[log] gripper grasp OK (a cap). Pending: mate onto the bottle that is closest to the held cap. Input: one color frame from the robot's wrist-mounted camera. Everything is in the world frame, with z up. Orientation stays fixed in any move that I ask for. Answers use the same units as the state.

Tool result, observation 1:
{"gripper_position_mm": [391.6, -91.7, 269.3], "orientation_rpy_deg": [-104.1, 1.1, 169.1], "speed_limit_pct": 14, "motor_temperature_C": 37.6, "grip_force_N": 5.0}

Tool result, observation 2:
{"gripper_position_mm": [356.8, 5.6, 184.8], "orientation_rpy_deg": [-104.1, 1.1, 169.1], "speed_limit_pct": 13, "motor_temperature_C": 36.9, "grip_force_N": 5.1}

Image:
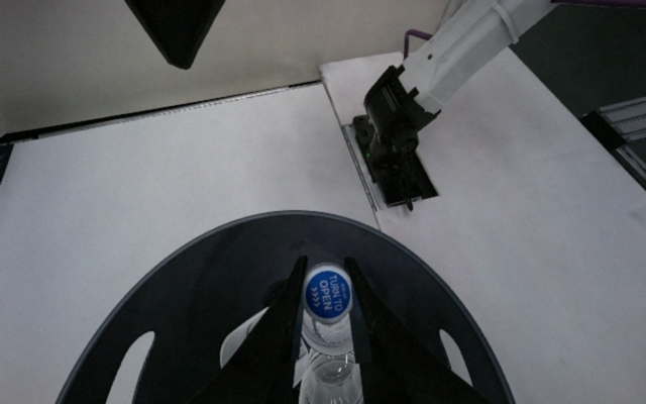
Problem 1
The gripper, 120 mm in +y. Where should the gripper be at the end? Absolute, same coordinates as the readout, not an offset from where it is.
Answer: [356.8, 125.6, 184.8]
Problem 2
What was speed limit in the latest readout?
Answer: 13%
